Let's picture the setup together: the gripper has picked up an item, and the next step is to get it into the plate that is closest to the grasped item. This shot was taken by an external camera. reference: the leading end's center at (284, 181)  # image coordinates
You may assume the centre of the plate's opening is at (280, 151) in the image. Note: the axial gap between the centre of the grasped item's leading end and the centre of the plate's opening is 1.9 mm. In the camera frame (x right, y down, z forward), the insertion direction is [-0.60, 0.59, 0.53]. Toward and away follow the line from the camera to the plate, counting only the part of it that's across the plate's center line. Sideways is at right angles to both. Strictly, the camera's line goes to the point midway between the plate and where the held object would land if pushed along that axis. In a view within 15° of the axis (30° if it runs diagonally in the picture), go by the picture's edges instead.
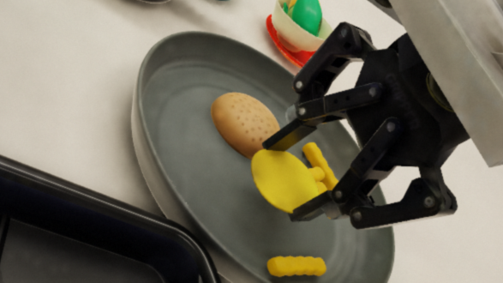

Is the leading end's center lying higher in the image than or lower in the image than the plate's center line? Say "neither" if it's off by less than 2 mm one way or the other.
Lower
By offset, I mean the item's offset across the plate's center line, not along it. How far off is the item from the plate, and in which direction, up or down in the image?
19 mm down
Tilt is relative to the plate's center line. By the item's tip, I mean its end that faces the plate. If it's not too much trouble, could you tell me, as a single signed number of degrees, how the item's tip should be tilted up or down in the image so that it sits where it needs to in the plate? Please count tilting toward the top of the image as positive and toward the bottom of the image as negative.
-3.7°
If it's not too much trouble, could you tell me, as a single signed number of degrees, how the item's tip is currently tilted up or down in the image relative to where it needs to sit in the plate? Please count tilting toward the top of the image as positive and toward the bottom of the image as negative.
+3.7°
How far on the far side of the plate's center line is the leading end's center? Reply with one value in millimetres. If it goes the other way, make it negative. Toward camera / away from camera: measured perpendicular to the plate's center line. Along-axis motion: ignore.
-26
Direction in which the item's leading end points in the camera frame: [-0.64, 0.54, 0.55]
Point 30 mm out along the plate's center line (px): (306, 128)
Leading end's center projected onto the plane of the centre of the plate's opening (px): (283, 182)
